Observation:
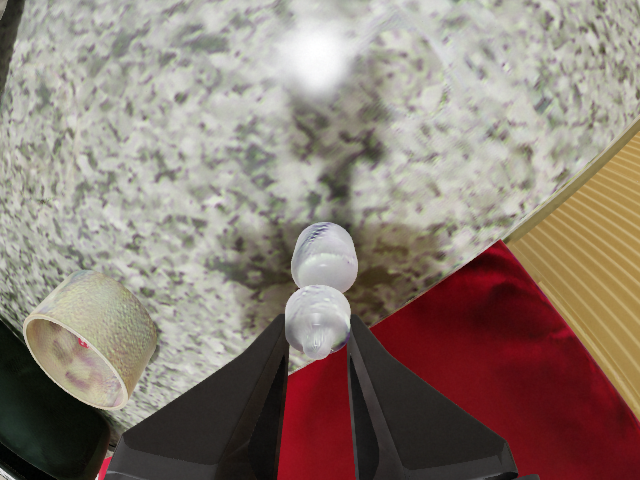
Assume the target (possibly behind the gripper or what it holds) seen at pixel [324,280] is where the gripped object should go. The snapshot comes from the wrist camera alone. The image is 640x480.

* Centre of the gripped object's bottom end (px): (318, 309)
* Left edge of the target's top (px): (303, 279)
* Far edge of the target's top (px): (323, 296)
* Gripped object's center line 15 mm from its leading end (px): (317, 339)
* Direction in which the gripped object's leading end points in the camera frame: [0.01, -0.48, 0.88]
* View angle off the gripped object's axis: 41 degrees
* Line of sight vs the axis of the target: 33 degrees
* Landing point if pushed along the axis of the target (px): (319, 276)
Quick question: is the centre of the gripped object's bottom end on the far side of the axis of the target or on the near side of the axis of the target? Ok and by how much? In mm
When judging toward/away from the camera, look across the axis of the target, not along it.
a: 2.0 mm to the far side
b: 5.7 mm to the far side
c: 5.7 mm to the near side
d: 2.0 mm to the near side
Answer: d
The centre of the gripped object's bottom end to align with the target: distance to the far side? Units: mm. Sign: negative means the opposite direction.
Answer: 2.0
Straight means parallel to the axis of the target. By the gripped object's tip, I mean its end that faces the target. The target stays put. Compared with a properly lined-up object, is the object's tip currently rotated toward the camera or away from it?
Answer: The tip is rotated 2° toward the camera.
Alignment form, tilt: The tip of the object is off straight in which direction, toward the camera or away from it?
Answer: The tip is off straight by 2° toward the camera.
